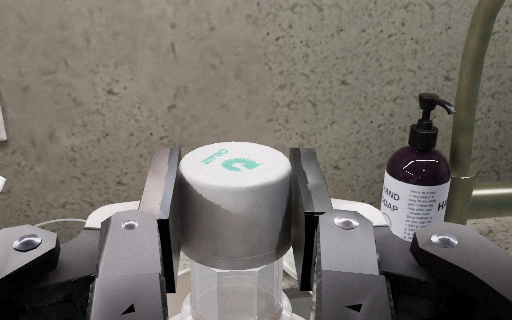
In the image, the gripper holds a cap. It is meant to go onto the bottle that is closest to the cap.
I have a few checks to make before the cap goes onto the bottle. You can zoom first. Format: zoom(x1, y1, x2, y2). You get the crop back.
zoom(160, 130, 350, 320)
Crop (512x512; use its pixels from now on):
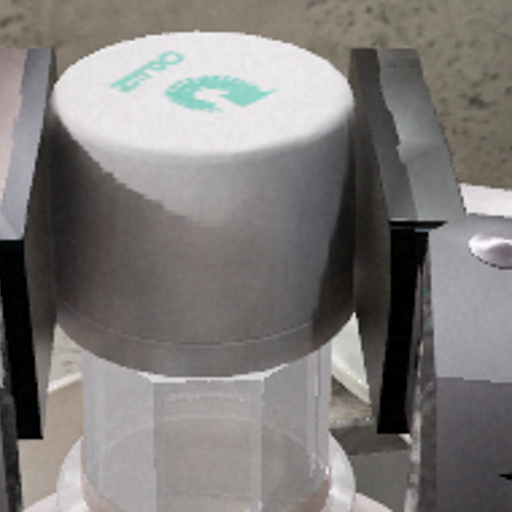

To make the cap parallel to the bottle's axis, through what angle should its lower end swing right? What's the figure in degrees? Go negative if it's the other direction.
0

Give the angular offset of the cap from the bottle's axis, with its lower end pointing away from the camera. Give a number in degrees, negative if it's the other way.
1

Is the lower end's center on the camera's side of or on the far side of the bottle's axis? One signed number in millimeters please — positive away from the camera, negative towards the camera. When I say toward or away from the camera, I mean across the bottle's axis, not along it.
2.5

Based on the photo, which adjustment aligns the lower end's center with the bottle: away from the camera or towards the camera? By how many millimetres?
2.5 mm towards

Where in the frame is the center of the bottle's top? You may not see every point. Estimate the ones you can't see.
(206, 308)

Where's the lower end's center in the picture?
(203, 286)

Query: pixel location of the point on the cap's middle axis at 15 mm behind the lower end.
(202, 160)

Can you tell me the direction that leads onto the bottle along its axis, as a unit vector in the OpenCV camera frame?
[-0.01, 0.91, 0.40]

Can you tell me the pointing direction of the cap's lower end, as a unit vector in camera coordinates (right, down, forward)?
[-0.01, 0.91, 0.42]

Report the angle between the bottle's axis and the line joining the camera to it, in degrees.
57

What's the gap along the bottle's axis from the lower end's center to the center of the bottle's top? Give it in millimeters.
1.1 mm

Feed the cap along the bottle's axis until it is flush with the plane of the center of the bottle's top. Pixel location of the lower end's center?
(203, 295)

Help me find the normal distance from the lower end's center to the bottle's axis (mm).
2.5
